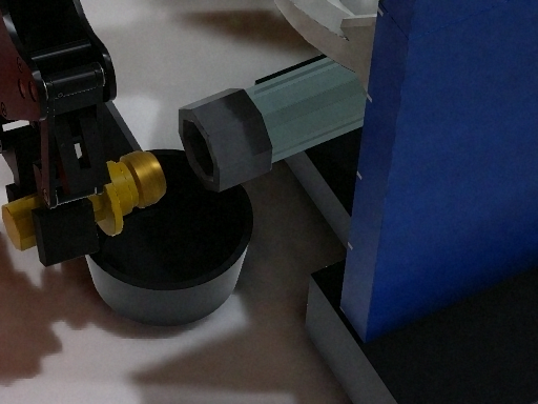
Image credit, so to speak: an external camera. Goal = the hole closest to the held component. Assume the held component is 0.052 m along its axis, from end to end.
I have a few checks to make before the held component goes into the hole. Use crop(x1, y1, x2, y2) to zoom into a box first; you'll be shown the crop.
crop(0, 10, 290, 300)
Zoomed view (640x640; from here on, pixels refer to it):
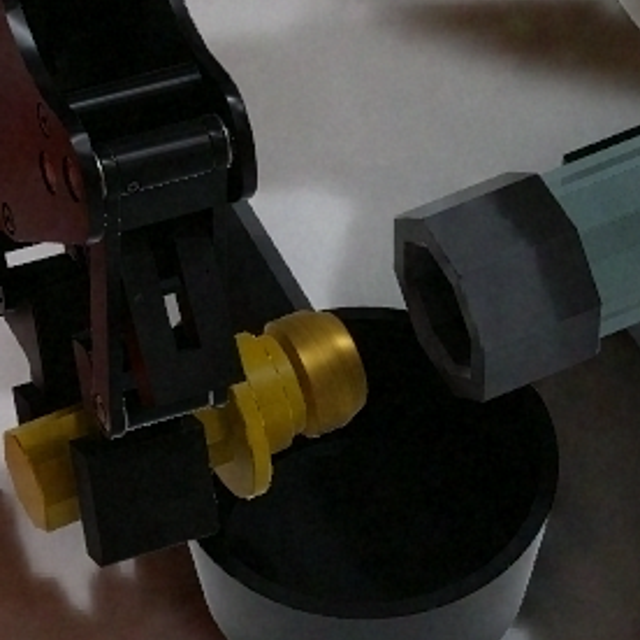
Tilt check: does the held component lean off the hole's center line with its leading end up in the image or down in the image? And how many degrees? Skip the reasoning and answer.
down, 1 deg
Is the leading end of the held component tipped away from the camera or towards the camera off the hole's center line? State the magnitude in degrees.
away, 1 deg
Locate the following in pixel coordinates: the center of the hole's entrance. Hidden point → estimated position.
[437, 309]
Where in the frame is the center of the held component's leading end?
[345, 359]
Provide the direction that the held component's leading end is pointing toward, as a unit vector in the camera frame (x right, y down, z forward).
[0.87, -0.35, 0.34]
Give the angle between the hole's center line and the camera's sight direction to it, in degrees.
73 deg
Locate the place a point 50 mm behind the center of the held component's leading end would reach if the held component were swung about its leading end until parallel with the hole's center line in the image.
[37, 483]
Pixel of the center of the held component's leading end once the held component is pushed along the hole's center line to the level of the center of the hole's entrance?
[440, 320]
